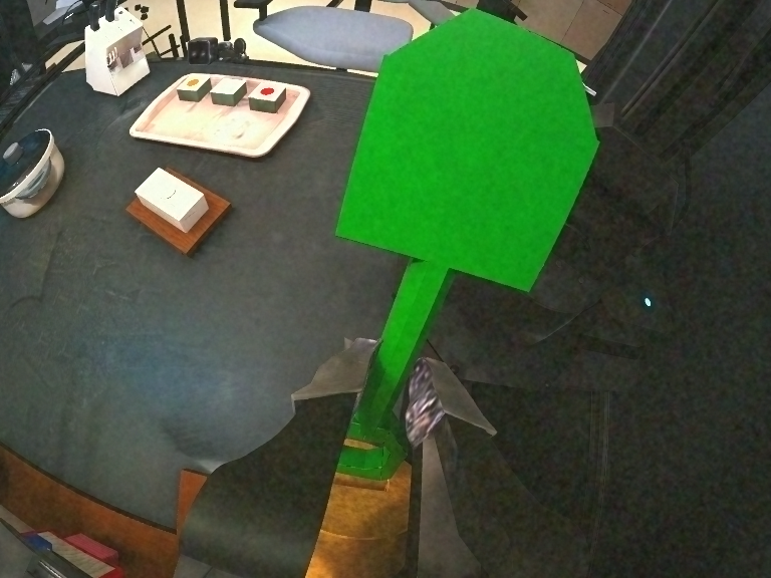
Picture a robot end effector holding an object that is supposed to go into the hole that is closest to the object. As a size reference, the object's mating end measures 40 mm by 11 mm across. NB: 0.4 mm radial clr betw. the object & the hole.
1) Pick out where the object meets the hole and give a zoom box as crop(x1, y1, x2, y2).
crop(170, 120, 590, 540)
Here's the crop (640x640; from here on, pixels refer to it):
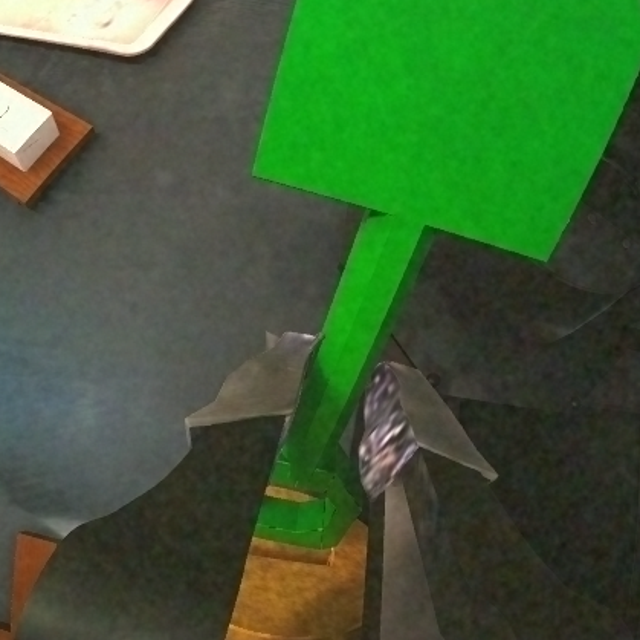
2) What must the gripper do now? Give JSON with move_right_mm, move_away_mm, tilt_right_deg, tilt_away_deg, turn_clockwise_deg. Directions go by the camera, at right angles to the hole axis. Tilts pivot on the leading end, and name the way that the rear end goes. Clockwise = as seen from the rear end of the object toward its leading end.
{"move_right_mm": 2.3, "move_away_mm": 5.0, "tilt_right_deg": -6, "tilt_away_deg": 26, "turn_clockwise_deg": -1}
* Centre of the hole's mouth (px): (274,547)
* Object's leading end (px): (271,525)
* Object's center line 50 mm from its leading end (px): (312,432)
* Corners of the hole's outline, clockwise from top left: (214,526), (333,545), (336,566), (210,547)
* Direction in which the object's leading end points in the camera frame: [-0.27, 0.82, 0.51]
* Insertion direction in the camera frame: [-0.22, 0.97, 0.08]
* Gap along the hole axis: 12.3 mm
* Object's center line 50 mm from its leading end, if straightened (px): (304,380)
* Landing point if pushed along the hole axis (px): (265,554)
